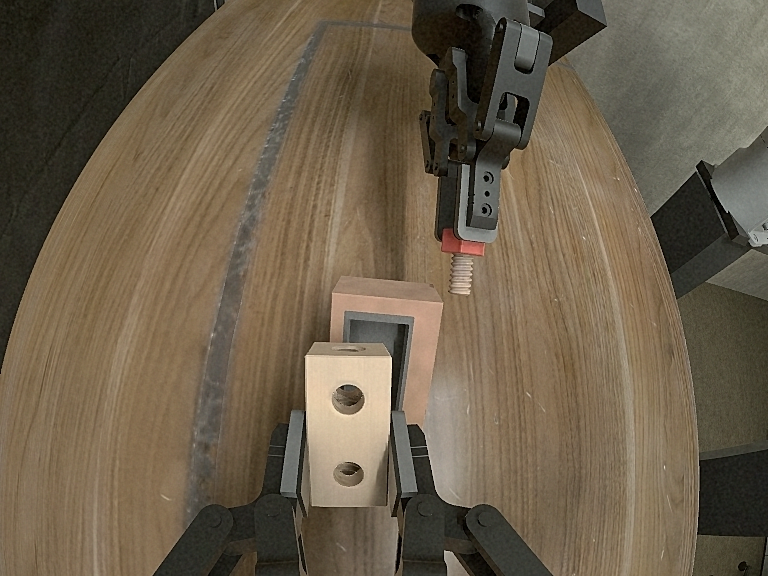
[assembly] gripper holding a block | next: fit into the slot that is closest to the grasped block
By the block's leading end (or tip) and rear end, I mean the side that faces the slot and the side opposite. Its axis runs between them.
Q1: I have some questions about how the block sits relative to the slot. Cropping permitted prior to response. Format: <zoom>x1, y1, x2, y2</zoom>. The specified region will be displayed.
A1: <zoom>220, 230, 480, 490</zoom>
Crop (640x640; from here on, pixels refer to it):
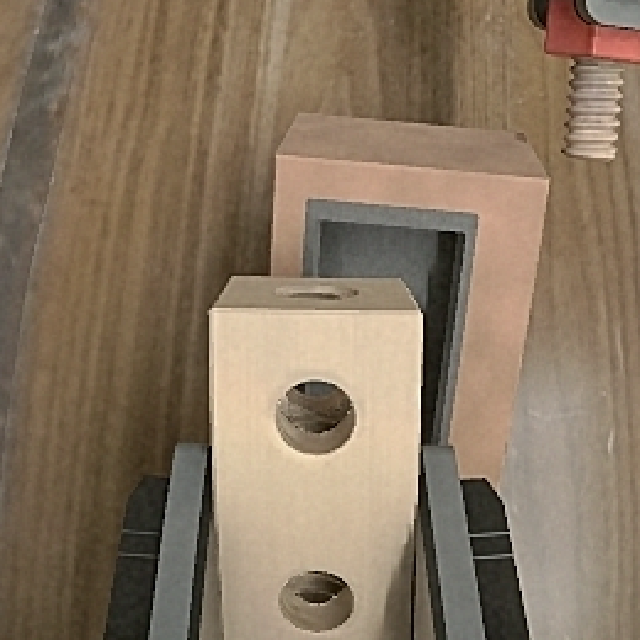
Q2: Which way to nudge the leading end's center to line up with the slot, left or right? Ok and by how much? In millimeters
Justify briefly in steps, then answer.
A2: Leading end at [315, 446], slot at [378, 361]
Gap along the axis ≈ 36.5 mm
Pushed straight in, it lands at [331, 352]
Its miss has a component of 47.5 px left
Scale that way ≈ 4.66 px/mm
Offset = 47.5 / 4.66 = 10.2 mm
Answer: right, 10.2 mm
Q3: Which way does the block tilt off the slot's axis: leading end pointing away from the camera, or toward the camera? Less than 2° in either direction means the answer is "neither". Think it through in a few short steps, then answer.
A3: If it were straight, the block would be seen about 34° from end-on
It's seen about 20° from end-on
Its rear end leans 34 - 20 = 14° toward the camera, so its leading end points away from the camera
Answer: away
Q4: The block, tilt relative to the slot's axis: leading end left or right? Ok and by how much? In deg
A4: left, 4°
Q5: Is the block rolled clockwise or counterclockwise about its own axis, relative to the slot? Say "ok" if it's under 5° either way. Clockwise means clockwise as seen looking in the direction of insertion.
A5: ok
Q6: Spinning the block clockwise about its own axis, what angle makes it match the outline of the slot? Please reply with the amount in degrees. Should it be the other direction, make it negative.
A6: 3
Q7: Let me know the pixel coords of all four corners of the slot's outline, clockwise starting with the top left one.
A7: [315, 218], [466, 232], [433, 483], [300, 471]
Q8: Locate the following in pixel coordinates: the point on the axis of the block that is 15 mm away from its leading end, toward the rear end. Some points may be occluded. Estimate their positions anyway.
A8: [315, 477]
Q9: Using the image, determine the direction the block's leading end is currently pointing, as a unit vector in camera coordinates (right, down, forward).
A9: [-0.10, 0.00, 1.00]
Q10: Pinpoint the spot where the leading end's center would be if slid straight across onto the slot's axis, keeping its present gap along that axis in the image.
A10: [372, 457]
